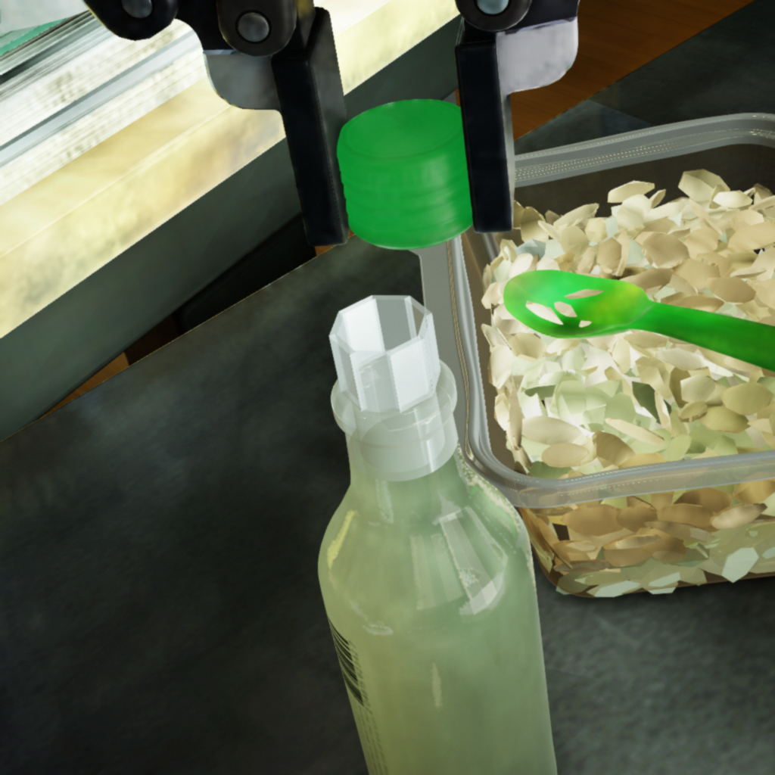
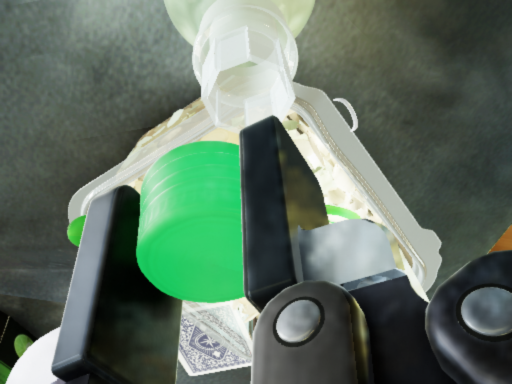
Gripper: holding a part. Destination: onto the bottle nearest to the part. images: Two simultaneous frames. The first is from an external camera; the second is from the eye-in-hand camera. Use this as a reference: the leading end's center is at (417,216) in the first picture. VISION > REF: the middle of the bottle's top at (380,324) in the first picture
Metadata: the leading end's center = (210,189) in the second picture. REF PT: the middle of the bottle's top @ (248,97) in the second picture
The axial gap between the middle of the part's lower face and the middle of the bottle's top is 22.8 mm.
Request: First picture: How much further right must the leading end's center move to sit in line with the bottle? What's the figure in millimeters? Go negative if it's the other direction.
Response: -10.2
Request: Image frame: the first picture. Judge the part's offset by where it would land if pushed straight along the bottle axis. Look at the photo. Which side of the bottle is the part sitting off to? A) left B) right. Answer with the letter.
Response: B
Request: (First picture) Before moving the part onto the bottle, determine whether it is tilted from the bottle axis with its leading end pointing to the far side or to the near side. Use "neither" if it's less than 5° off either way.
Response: neither
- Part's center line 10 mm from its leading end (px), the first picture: (409,168)
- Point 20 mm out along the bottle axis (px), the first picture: (364,238)
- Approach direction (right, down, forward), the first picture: [0.14, 0.76, 0.63]
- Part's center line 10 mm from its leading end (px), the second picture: (211,227)
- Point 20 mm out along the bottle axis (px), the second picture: (252,153)
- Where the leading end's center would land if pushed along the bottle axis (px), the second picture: (211,122)
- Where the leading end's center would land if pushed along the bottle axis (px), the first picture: (432,316)
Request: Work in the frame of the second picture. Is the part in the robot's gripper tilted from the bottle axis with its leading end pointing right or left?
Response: Left
